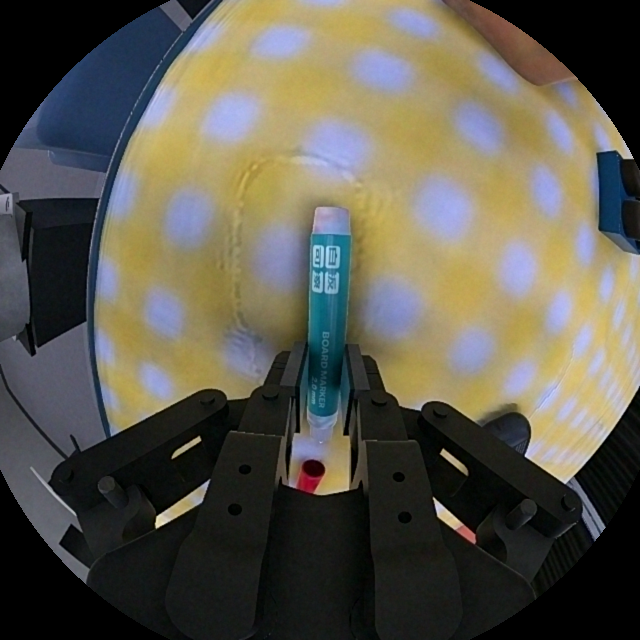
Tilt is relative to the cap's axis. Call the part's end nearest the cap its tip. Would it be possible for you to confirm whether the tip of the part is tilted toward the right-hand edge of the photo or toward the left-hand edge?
It is tilted toward the right-hand edge.
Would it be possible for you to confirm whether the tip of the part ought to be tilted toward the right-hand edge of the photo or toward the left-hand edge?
It ought to be tilted toward the left-hand edge.
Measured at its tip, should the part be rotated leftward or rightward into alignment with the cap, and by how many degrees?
Leftward, 10°
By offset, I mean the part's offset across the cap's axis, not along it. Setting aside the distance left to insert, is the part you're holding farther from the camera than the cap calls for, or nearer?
Nearer
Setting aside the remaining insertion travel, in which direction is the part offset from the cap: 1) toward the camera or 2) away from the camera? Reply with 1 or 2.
1
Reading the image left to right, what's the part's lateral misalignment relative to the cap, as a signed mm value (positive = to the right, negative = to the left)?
-2 mm
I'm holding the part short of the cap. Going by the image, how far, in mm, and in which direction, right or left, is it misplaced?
2 mm, left
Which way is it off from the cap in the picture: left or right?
Left
